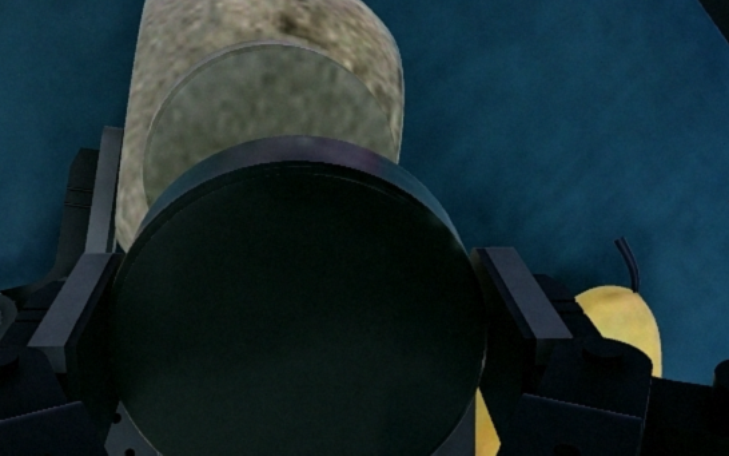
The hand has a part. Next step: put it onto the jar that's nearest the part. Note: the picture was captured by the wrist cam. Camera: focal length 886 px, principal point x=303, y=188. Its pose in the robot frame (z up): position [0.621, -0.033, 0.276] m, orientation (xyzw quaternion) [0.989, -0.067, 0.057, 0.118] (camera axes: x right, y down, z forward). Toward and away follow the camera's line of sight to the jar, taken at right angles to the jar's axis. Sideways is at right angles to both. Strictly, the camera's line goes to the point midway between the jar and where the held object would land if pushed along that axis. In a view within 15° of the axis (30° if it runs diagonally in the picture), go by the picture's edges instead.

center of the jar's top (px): x=272, y=174
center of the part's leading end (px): x=296, y=299
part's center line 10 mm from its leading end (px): x=296, y=325
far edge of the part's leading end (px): x=353, y=438
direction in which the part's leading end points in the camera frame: [-0.01, -0.31, 0.95]
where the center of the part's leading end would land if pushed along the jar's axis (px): x=276, y=240
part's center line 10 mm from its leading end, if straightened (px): x=304, y=320
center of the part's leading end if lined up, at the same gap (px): x=292, y=219
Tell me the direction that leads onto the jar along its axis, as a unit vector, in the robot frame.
[0.00, 0.00, -1.00]
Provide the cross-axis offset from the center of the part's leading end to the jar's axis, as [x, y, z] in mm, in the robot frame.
[1.1, 14.6, 0.0]
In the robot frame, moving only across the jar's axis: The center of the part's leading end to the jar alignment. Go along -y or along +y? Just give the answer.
+y
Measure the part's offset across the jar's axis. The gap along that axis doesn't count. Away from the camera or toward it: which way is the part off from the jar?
away
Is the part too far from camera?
Yes
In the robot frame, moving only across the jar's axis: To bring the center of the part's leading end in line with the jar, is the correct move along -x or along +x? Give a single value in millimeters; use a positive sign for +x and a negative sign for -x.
1
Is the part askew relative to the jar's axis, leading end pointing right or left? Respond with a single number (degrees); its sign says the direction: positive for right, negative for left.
8
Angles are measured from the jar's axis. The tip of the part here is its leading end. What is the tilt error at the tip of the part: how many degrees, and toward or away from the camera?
2° toward the camera
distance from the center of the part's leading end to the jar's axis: 15 mm
